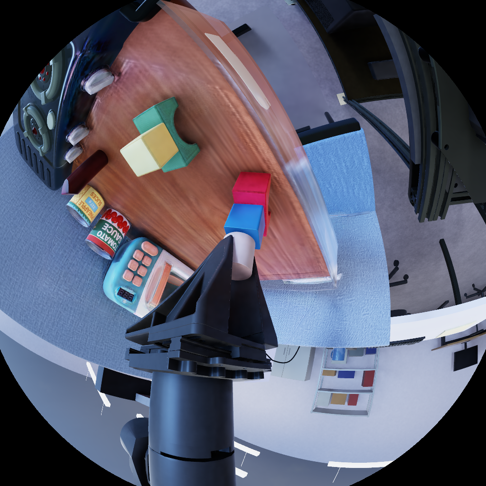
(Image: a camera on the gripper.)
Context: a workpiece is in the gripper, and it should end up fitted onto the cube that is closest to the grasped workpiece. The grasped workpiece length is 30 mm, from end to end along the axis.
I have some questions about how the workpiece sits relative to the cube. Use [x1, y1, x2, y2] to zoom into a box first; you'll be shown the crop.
[190, 220, 290, 320]
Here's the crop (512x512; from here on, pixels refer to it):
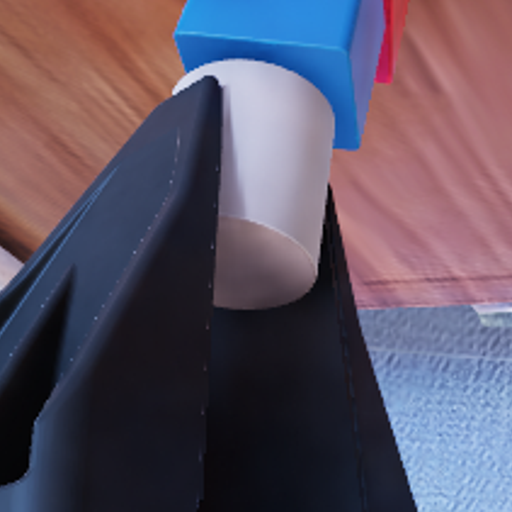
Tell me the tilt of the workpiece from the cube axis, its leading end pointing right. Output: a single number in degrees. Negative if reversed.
-5
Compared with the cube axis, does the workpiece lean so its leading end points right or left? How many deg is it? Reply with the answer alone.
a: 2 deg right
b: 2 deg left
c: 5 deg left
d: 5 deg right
c
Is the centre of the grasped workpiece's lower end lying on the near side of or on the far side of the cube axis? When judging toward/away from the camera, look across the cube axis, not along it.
Far side
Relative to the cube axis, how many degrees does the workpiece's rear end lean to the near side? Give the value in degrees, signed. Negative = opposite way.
6
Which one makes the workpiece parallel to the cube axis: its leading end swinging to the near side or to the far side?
Near side
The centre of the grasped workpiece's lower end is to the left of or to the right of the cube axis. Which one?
Left
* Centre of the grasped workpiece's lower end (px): (252, 115)
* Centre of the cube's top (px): (270, 95)
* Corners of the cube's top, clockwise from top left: (170, 32), (349, 49), (361, 153), (205, 133)
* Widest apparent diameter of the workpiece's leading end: 166 px
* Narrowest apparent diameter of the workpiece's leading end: 104 px
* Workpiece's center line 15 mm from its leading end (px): (238, 187)
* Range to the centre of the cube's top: 16.0 cm
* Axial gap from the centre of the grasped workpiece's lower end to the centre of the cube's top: 3 mm
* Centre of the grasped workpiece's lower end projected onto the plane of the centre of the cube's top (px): (256, 101)
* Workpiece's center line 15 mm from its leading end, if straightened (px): (229, 189)
